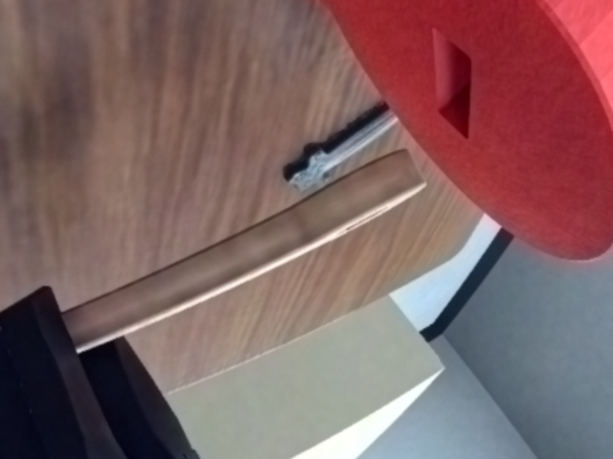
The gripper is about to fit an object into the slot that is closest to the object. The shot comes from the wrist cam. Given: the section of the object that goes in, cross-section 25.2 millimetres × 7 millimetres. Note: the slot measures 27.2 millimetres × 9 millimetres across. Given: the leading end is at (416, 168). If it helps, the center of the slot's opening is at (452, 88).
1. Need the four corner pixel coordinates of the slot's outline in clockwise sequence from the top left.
(432, 26), (471, 58), (467, 140), (437, 111)
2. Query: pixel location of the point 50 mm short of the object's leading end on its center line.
(157, 297)
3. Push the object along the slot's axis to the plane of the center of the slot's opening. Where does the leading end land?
(474, 116)
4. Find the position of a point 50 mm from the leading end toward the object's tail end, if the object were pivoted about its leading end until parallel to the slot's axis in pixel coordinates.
(183, 345)
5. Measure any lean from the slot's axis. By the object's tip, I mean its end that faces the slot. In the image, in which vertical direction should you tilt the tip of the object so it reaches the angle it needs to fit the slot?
Up
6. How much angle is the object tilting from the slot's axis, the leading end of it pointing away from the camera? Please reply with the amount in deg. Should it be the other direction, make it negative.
-1
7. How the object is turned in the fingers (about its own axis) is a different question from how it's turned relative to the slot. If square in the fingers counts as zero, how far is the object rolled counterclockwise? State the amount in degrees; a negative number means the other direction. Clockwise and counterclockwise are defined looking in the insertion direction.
-10
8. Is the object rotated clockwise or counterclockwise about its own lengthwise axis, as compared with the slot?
clockwise
